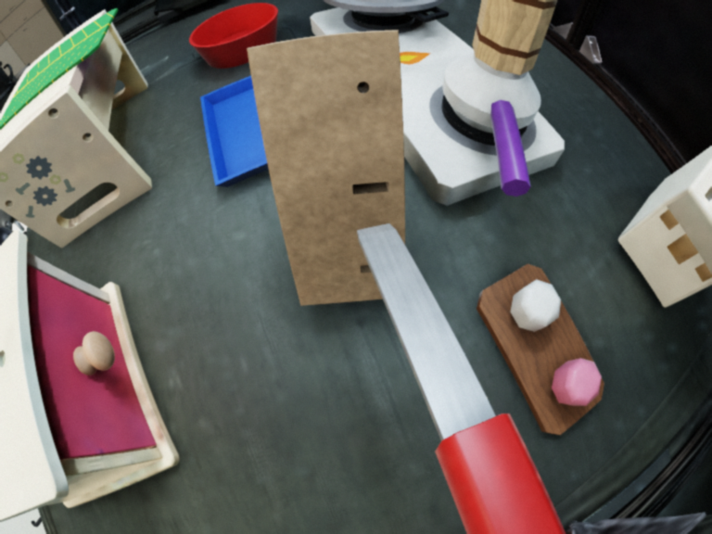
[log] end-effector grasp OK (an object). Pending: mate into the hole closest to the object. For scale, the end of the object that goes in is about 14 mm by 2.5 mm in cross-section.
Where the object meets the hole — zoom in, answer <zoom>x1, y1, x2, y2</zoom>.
<zoom>300, 150, 490, 340</zoom>
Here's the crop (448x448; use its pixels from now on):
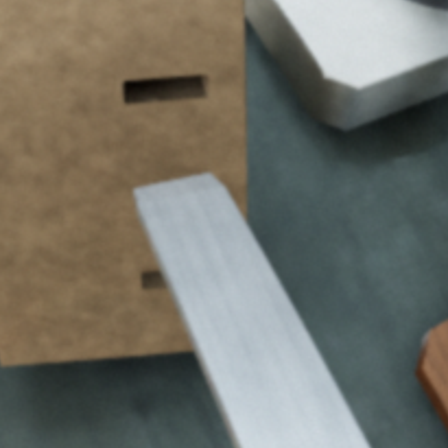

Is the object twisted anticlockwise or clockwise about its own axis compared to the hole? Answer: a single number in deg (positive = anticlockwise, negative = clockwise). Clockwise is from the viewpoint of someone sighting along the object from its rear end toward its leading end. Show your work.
Across its leading end, its midline runs from (131,190) to (211,173)
Matched to the hole, that would run from (131,190) to (211,173)
So it's rolled about 0°
Answer: 0

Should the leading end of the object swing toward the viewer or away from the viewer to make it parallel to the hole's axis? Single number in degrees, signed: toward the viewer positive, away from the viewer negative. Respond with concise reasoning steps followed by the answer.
Leading end at (172,182)
30 mm back along its center line: (240,318)
If it were straight, that would be at (190,303)
The difference has a component of 27.8 px away from the viewer
At about 6.07 px/mm, that's 27.8 / 6.07 = 4.6 mm
Its rear end leans asin(4.6 / 30) = 9° that way, so its leading end points toward the viewer
Answer: -9

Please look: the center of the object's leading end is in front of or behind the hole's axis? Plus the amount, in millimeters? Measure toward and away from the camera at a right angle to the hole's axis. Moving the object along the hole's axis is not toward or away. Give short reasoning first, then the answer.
Leading end at (172,182), hole at (166,89)
Gap along the axis ≈ 32.3 mm
Pushed straight in, it lands at (158,98)
Its miss has a component of 7.7 px away from the viewer
Scale that way ≈ 4.77 px/mm
Offset = 7.7 / 4.77 = 1.6 mm
Answer: Behind, 1.6 mm

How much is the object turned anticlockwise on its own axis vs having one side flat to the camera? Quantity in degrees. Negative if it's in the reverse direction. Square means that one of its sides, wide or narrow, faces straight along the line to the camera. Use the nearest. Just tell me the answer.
-19

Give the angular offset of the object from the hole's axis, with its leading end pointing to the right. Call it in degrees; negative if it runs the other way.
-11

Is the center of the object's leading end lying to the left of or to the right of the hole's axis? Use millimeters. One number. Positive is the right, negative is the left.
-1.7

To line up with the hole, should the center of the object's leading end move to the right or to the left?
Right

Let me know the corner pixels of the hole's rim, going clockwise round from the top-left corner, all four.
(122,81), (208,74), (209,97), (124,104)

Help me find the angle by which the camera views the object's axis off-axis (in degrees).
40°

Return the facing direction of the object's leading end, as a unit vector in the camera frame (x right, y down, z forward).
[-0.25, -0.67, 0.70]

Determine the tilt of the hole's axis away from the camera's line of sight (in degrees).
23°

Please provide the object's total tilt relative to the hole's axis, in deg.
15°
